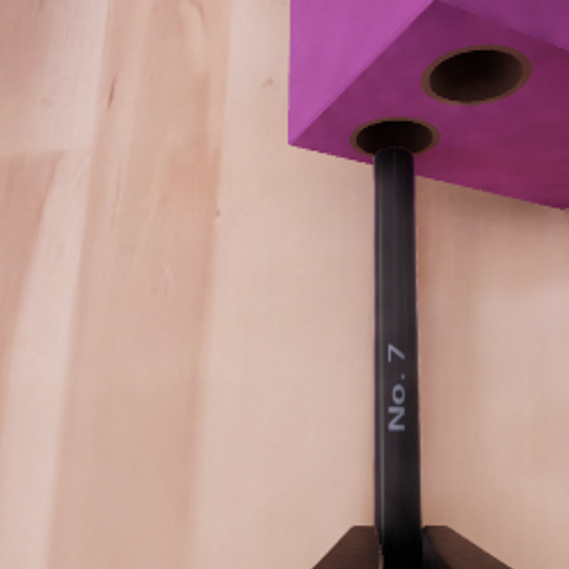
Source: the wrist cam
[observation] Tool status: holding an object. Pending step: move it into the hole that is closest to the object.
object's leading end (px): (393, 149)
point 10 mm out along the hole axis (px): (395, 195)
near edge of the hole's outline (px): (394, 120)
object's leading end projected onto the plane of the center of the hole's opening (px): (393, 148)
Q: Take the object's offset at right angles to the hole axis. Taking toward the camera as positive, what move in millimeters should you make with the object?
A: 3 mm
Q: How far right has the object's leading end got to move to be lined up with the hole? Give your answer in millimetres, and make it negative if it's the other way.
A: 0
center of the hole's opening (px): (394, 139)
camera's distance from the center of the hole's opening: 11.4 cm
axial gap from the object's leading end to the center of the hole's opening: 0 mm
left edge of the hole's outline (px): (355, 141)
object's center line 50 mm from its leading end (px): (396, 441)
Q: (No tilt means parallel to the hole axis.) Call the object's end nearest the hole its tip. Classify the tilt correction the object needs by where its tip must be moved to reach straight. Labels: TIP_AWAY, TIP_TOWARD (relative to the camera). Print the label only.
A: TIP_AWAY
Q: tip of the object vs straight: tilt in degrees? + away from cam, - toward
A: -2°
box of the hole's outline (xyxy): [356, 120, 433, 156]
